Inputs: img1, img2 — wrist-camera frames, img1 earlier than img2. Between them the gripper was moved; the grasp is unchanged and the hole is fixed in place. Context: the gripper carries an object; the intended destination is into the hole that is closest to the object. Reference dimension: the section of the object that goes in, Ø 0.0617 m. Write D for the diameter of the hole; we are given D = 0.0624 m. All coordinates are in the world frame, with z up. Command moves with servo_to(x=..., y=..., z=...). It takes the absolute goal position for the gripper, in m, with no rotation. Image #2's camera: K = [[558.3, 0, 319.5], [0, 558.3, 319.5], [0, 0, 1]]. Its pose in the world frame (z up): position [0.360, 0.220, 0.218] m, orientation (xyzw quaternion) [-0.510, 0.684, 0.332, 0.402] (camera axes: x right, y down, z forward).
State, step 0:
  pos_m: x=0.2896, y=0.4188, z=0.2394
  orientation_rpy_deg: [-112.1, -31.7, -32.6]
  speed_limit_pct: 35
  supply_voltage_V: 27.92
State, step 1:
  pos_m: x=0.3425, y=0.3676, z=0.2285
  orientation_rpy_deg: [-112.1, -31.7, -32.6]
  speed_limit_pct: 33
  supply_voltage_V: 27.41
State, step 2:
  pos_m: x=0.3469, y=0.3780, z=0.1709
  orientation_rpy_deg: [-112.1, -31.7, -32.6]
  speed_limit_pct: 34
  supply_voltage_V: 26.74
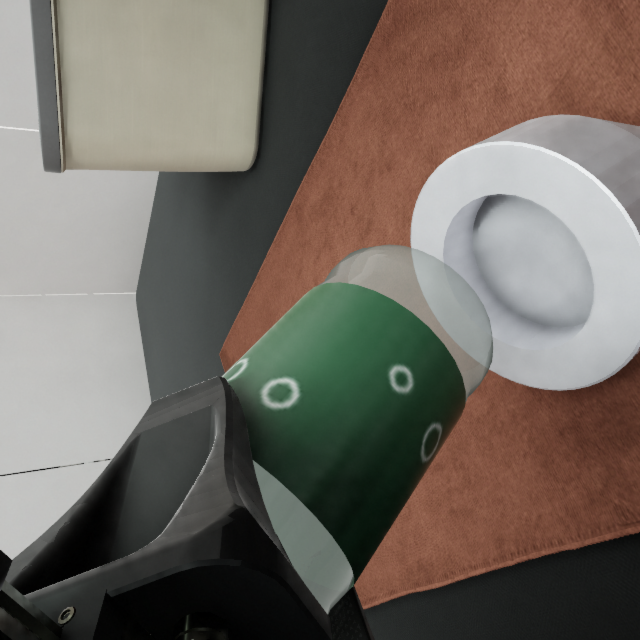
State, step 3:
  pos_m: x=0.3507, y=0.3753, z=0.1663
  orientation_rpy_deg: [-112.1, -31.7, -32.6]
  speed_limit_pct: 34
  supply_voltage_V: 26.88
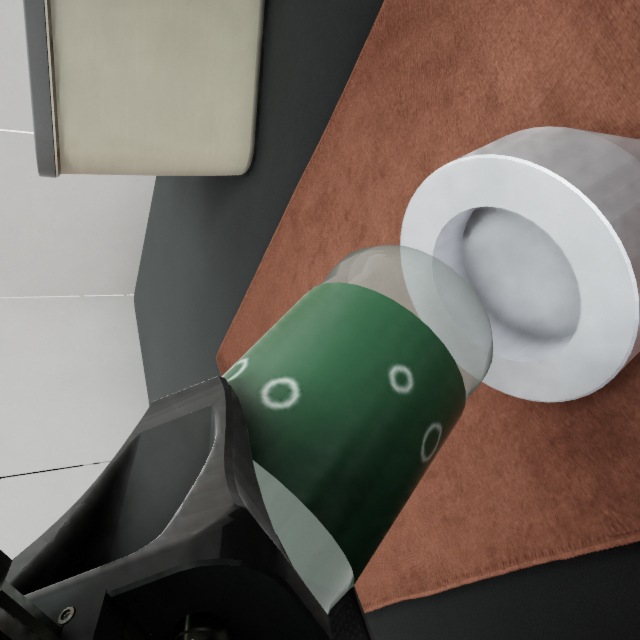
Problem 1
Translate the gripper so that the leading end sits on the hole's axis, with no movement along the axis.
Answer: servo_to(x=0.3428, y=0.3701, z=0.1627)
